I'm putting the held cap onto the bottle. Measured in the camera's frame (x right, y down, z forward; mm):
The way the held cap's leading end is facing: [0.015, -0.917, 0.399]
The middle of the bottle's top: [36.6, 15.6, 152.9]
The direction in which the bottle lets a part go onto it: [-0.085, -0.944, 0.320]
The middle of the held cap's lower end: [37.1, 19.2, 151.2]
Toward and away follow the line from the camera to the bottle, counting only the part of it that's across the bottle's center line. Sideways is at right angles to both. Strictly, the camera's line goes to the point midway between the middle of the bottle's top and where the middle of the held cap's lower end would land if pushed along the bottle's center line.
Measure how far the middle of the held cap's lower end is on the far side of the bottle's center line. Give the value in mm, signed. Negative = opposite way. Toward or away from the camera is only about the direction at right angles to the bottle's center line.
0

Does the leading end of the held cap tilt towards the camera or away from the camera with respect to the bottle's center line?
away

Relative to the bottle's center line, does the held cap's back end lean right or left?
left
